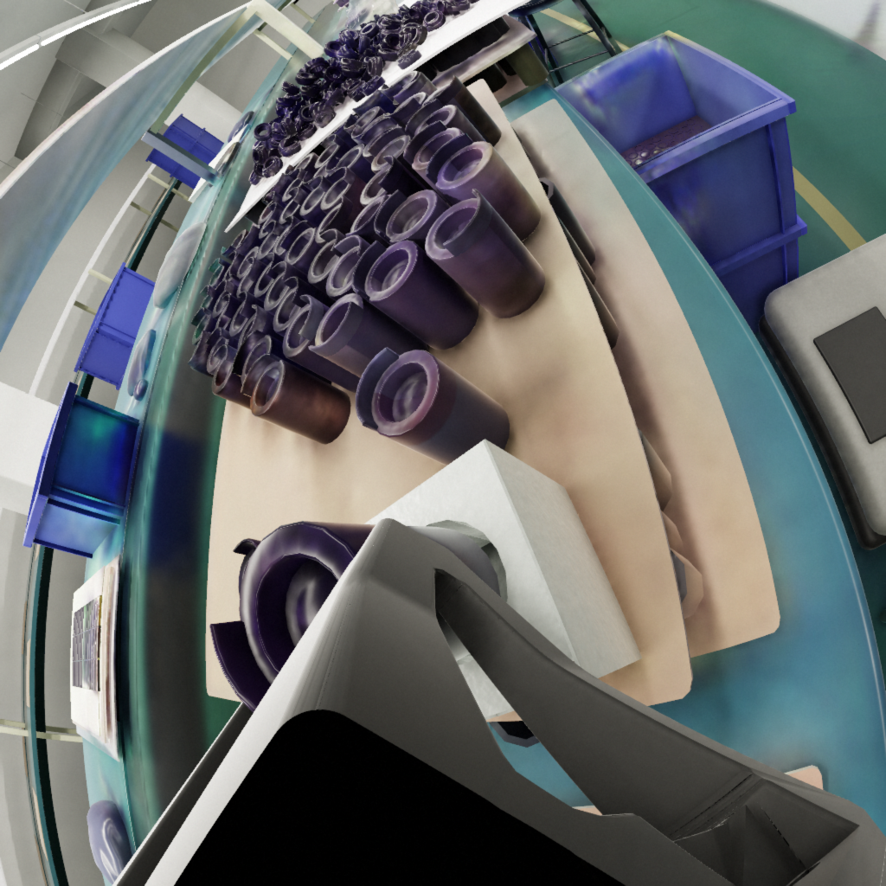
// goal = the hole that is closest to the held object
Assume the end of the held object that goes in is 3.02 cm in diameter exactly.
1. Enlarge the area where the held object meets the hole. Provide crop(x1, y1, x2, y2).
crop(210, 380, 650, 820)
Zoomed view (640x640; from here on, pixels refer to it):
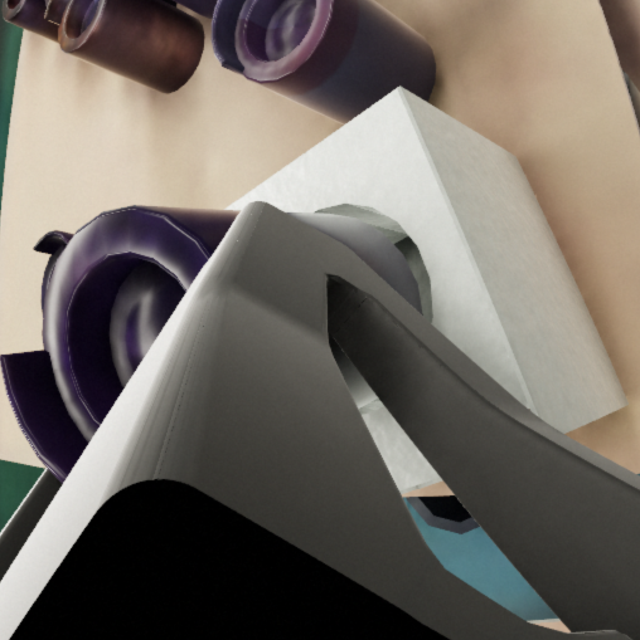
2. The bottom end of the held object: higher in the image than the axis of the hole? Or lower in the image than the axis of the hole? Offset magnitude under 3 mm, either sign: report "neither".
neither
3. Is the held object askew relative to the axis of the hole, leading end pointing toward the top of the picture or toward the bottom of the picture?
up
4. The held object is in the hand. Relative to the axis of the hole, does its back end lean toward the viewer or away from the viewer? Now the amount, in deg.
10° toward
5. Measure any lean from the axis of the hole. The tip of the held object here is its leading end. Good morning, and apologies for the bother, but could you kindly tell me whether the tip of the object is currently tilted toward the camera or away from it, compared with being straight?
Away
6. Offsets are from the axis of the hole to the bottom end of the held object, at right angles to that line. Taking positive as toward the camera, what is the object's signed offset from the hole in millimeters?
+1.9 mm
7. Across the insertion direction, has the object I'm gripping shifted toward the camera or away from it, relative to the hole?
It has shifted toward the camera.
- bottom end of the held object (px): (330, 311)
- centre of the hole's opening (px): (335, 310)
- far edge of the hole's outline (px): (256, 301)
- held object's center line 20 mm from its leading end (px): (257, 328)
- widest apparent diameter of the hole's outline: 214 px
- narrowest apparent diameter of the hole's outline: 174 px
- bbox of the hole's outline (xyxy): [256, 205, 432, 418]
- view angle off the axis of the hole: 37°
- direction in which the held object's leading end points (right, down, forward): [0.46, 0.17, 0.87]
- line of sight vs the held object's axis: 29°
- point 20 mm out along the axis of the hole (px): (248, 300)
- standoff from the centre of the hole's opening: 3.8 mm
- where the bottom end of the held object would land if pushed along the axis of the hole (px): (345, 312)
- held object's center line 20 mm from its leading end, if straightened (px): (237, 300)
